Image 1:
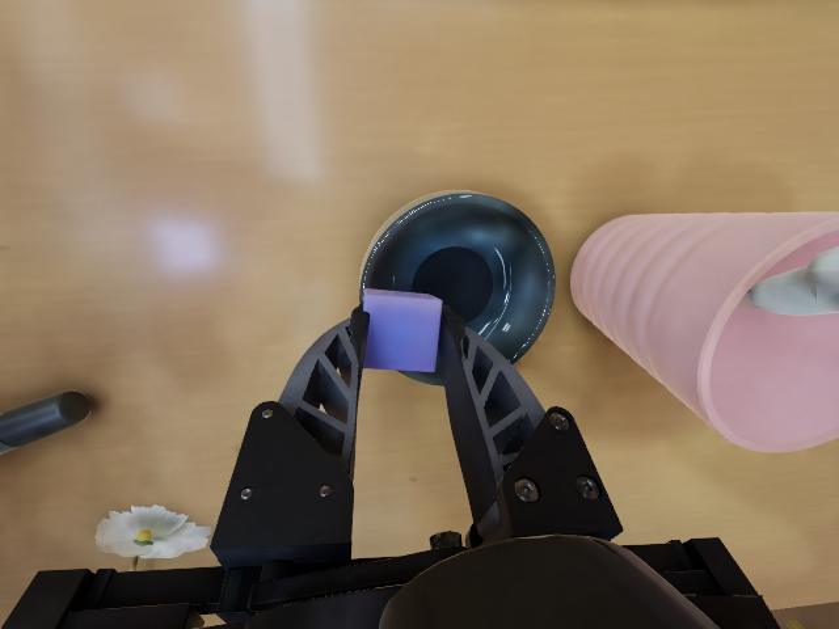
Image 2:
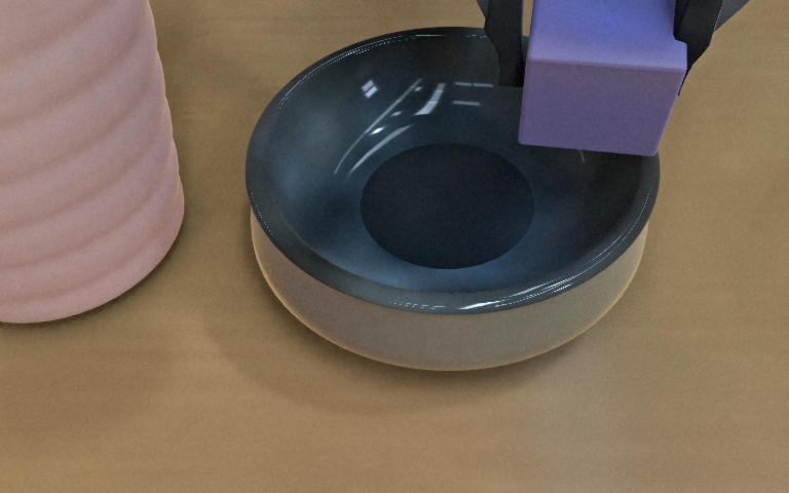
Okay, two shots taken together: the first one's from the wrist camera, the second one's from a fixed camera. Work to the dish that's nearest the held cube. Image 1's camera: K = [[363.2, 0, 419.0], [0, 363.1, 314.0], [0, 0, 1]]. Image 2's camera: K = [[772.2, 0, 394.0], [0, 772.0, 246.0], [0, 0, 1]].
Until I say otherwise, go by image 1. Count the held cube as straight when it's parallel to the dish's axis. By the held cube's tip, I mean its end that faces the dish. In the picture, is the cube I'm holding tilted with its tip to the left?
Yes
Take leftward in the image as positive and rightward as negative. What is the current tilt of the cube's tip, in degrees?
6.9°
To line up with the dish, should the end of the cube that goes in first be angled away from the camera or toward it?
toward
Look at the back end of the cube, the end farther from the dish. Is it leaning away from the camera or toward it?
Toward it
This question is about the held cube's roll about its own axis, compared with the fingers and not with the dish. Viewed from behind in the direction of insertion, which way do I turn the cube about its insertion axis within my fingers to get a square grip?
Anticlockwise
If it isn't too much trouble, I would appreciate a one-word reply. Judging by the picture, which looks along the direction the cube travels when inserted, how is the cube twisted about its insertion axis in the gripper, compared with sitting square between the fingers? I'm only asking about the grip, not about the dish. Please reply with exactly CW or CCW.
CW
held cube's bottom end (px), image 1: (394, 322)
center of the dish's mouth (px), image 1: (460, 298)
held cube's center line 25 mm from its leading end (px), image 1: (400, 332)
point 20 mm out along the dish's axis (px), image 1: (470, 312)
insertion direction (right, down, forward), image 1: [-0.10, -0.33, 0.94]
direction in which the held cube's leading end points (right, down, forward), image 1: [-0.15, -0.13, 0.98]
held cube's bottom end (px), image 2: (589, 101)
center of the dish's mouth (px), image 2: (449, 143)
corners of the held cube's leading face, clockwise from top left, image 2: (529, 49), (657, 59), (655, 158), (517, 145)
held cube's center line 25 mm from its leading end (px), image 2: (606, 19)
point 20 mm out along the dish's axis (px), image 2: (453, 72)
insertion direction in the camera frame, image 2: [0.01, 0.65, 0.76]
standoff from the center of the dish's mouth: 7 mm
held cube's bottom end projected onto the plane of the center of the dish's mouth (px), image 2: (583, 124)
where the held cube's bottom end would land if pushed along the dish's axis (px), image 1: (394, 317)
